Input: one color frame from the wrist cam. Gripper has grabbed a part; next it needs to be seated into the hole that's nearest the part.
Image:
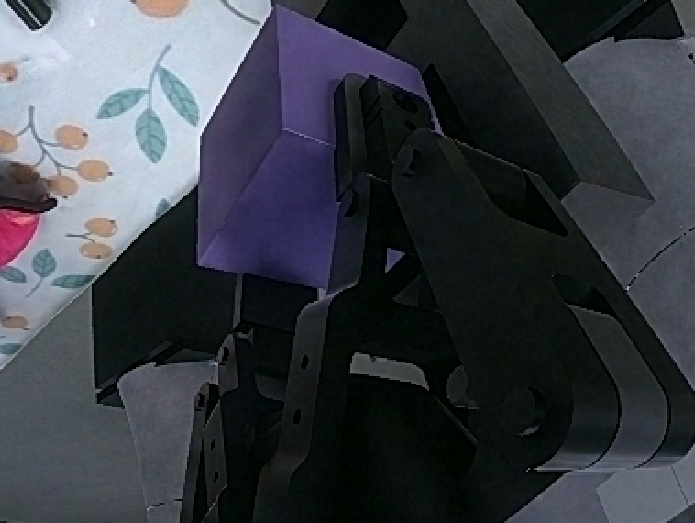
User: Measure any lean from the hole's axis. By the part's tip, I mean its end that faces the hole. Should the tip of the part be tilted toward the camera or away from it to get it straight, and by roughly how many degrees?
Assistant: Away from the camera, 6.6°

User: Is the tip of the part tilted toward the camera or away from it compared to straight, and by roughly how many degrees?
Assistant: Toward the camera, 6.6°

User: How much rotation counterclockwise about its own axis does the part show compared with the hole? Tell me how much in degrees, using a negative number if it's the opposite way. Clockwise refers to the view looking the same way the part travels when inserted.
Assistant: -0.8

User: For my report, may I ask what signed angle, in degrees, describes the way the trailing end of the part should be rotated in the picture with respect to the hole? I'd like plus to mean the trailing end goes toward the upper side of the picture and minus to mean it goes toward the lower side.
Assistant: -3.9°

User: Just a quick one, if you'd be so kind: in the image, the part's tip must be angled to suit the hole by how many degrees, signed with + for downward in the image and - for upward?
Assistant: -3.9°
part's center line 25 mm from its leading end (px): [318, 158]
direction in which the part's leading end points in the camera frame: [0.86, 0.28, 0.41]
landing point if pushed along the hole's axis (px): [407, 184]
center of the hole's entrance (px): [408, 184]
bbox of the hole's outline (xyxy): [340, 61, 501, 308]

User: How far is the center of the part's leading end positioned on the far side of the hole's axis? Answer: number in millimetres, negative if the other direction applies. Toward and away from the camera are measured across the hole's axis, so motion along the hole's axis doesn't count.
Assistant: 0
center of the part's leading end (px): [394, 181]
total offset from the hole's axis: 0 mm
